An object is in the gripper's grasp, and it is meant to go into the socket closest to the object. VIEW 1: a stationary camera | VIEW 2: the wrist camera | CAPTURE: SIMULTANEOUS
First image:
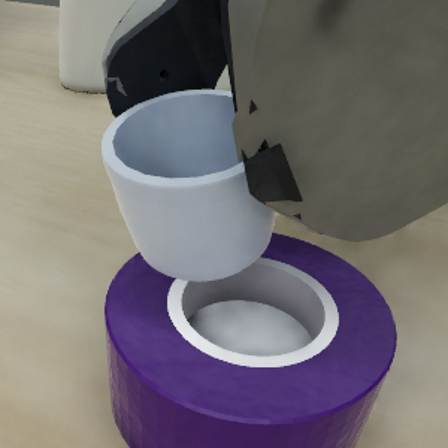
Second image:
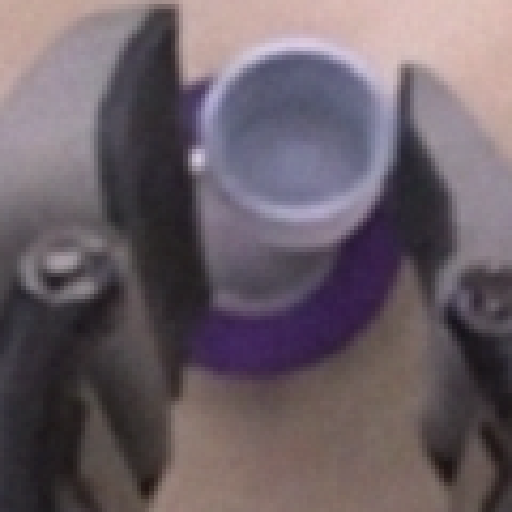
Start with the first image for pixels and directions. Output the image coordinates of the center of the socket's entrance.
x=253, y=304
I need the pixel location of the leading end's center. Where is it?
x=204, y=235
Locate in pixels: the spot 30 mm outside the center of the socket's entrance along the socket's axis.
x=277, y=168
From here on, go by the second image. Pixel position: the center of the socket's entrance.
x=250, y=222
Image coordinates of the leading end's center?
x=300, y=180
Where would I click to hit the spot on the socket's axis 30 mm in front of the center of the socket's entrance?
x=239, y=211
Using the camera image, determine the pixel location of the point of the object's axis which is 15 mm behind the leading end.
x=298, y=146
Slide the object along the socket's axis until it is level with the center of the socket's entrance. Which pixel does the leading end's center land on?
x=300, y=188
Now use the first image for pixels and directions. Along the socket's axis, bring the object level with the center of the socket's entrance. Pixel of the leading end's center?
x=199, y=292
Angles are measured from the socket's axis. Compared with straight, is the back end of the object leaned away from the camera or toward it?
Toward the camera
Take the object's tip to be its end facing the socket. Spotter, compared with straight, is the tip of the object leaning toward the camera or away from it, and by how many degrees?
Away from the camera, 11°
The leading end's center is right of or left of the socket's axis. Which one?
left
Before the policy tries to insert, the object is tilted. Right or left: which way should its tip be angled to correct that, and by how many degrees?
Left, 10 degrees
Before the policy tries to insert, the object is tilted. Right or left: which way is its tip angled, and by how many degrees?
Right, 10 degrees
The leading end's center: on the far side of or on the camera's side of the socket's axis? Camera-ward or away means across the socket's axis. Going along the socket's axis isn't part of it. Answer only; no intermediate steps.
far side
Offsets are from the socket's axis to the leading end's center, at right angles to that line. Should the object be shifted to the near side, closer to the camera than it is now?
Yes
